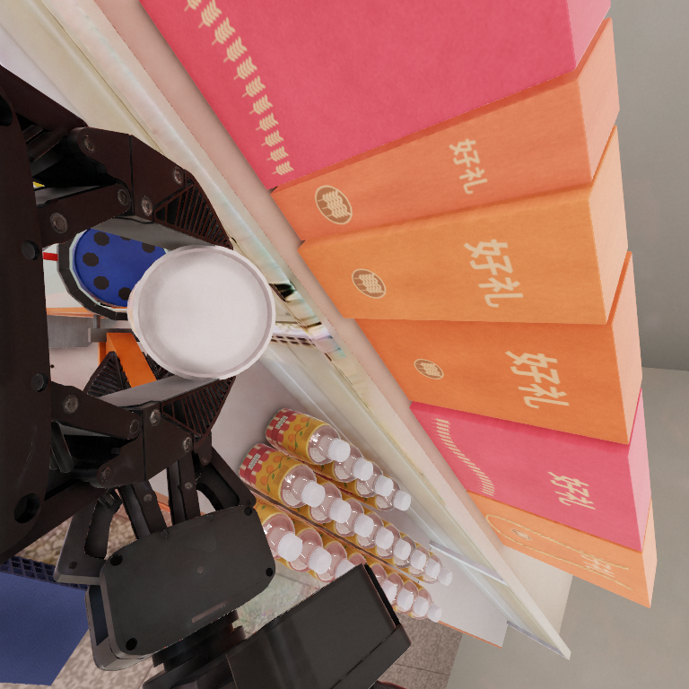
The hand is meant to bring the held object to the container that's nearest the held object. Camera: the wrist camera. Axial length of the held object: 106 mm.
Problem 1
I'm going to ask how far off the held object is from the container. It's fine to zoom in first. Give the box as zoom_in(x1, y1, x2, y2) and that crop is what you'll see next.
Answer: zoom_in(0, 160, 410, 570)
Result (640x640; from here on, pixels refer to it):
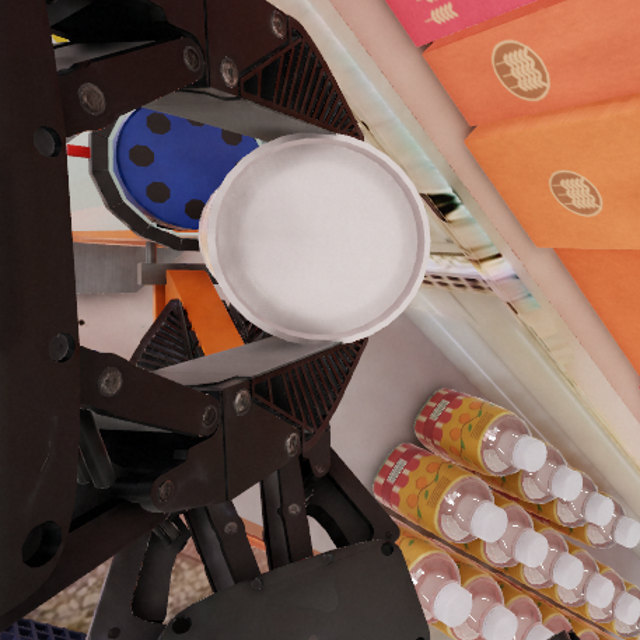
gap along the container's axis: 31.0 mm
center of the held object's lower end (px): (277, 237)
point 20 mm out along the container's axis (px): (212, 160)
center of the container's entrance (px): (198, 164)

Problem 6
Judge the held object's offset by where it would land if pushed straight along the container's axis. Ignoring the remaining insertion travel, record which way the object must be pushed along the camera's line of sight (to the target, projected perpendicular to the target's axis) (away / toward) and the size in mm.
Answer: Toward, 16.4 mm

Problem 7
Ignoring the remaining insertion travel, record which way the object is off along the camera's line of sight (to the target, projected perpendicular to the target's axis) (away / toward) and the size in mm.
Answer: Away, 16.4 mm

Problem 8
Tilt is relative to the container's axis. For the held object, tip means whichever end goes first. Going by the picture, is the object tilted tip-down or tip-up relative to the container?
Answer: tip-down
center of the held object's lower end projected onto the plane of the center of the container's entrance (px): (251, 237)
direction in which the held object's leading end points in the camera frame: [-0.51, -0.08, 0.85]

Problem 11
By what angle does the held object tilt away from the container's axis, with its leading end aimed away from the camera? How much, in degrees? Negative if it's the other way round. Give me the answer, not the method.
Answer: 14
